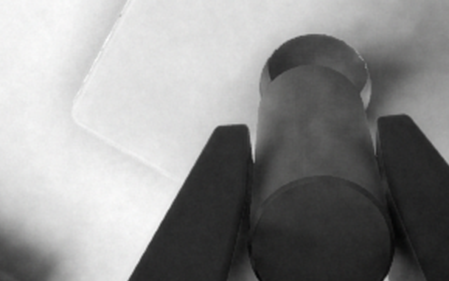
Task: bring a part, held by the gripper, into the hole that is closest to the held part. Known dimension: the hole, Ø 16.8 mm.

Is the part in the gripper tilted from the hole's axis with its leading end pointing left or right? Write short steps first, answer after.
Leading end at (311, 115)
30 mm back along its center line: (316, 185)
If it were straight, that would be at (301, 188)
The difference has a component of 14.9 px right
At about 7.99 px/mm, that's 14.9 / 7.99 = 1.9 mm
Its tail end leans asin(1.9 / 30) = 4° that way, so its leading end points left
So: Left
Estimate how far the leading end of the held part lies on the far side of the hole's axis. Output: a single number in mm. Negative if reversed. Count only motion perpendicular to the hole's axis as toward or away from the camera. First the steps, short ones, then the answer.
Leading end at (311, 115), hole at (315, 88)
Gap along the axis ≈ 3.9 mm
Pushed straight in, it lands at (312, 108)
Its miss has a component of 20.3 px away from the camera
Scale that way ≈ 6.23 px/mm
Offset = 20.3 / 6.23 = 3.3 mm
So: 3.3
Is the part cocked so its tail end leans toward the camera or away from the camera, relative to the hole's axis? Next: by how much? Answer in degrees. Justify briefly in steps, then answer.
If it were straight, the part would be seen about 18° from end-on
It's seen about 17° from end-on
Its tail end leans 18 - 17 = 1° toward the camera, so its leading end points away from the camera
So: Toward, 1 degree
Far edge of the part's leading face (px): (304, 166)
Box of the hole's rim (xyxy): [260, 35, 370, 139]
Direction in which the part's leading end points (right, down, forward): [0.01, -0.22, 0.98]
